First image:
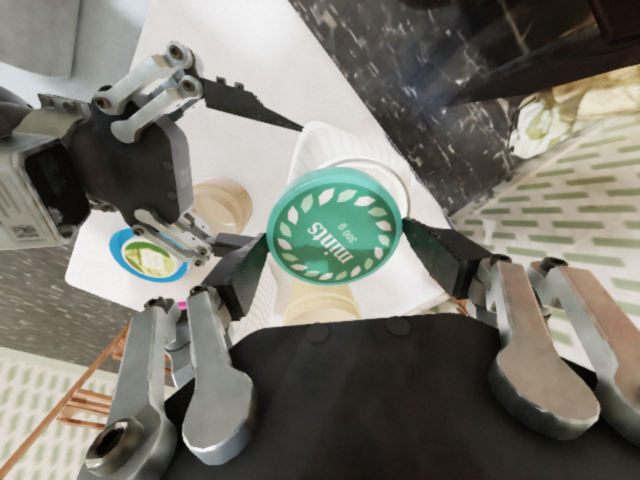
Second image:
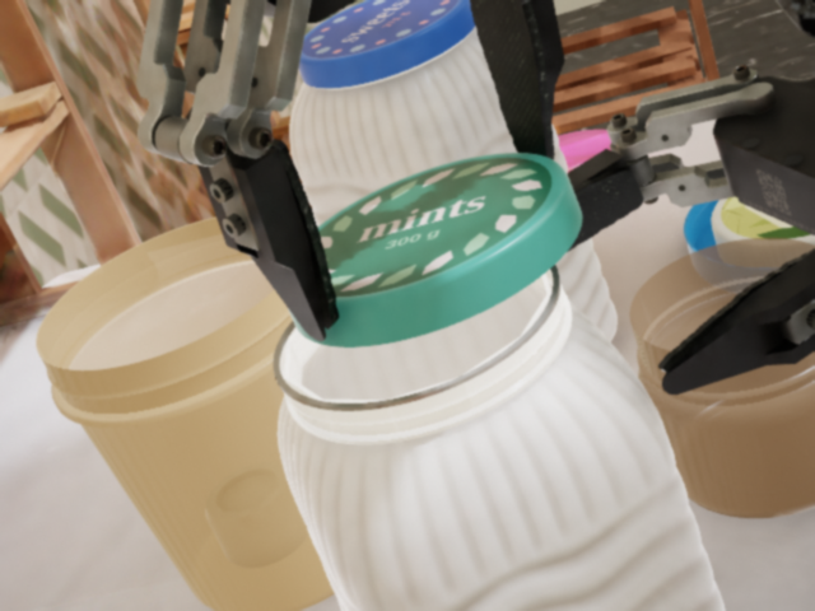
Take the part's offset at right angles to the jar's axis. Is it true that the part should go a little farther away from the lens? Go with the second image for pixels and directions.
No

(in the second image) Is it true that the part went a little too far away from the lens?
Yes

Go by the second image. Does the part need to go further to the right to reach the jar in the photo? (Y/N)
N

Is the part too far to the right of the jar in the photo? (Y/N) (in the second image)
Y

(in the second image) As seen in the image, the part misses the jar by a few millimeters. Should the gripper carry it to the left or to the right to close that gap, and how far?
To the left, 11.1 mm

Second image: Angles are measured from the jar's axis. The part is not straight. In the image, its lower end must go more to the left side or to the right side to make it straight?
left

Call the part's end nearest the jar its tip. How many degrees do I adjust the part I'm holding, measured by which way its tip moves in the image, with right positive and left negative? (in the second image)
-2°

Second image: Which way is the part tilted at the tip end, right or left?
Right

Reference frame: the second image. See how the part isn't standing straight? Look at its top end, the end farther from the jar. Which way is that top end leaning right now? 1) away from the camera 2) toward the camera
1
